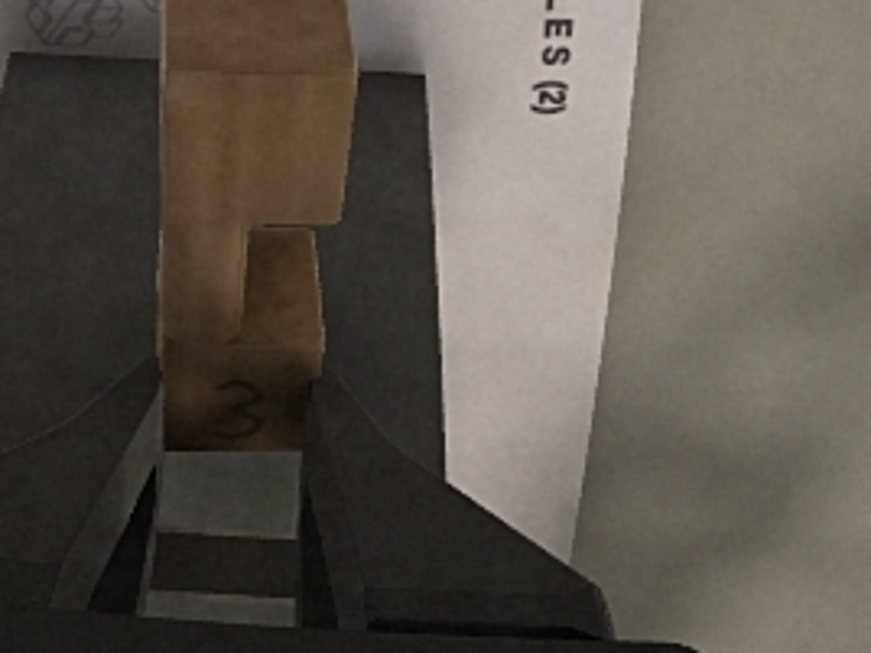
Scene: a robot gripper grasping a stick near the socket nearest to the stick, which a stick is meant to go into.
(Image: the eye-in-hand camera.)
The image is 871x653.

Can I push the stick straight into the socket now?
Not yet. Roll the stick 5 deg clockwise, as seen from its back end. Then guide it straight in.
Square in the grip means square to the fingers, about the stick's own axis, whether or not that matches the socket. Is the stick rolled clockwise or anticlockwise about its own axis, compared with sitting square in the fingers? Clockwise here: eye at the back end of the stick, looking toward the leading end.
Anticlockwise
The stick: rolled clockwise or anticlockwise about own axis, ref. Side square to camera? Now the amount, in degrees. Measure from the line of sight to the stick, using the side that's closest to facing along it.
Anticlockwise, 5 deg
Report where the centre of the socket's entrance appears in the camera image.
(225, 461)
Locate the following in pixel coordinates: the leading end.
(232, 395)
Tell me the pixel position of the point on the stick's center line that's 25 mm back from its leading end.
(241, 262)
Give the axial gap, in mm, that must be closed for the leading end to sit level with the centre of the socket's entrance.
15.1 mm
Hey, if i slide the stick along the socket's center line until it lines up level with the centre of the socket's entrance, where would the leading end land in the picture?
(228, 463)
